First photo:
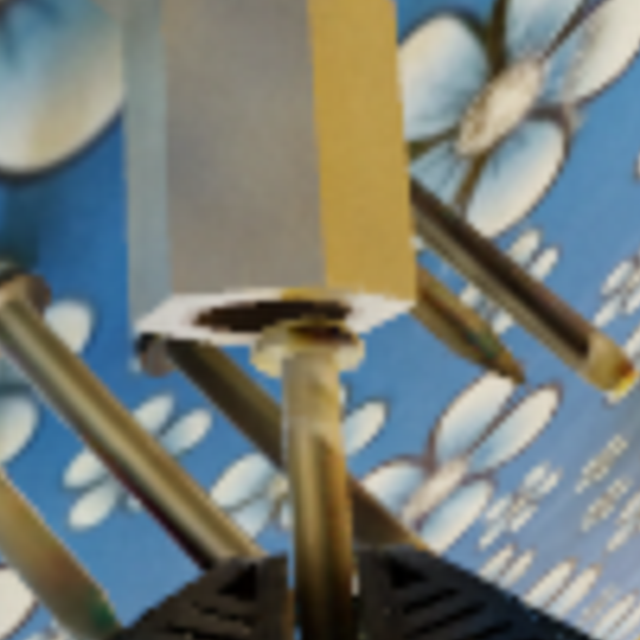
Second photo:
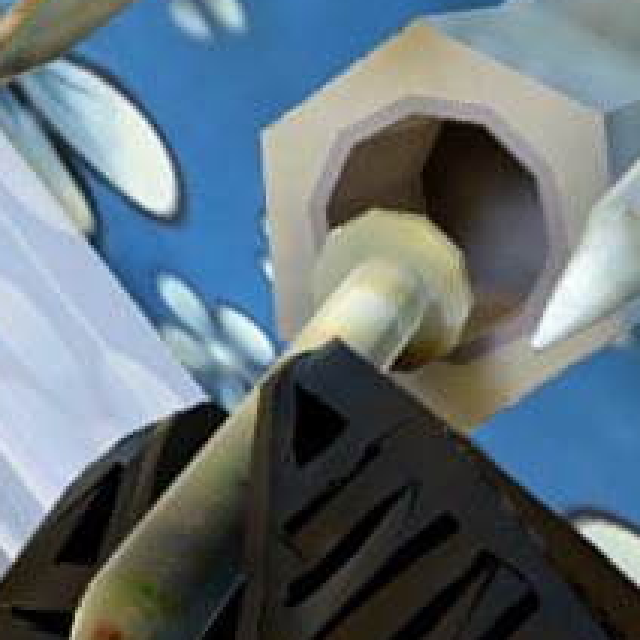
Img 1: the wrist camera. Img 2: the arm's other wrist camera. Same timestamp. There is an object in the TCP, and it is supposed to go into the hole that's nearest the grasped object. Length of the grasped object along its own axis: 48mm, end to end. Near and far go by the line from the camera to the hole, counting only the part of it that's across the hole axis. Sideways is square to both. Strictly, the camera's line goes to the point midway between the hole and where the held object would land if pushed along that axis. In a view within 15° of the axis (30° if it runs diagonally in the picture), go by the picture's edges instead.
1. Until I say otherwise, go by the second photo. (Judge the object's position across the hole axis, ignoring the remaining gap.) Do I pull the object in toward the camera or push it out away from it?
Pull it in toward the camera, 2.7 mm.
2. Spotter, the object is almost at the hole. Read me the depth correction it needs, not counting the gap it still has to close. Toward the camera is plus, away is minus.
+2.7 mm
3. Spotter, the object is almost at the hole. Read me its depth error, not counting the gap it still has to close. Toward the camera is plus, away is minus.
-2.7 mm
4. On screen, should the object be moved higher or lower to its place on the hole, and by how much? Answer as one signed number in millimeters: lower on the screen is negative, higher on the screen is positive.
+1.6 mm
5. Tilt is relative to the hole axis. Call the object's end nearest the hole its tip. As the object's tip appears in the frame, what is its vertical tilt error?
Tip tilted up
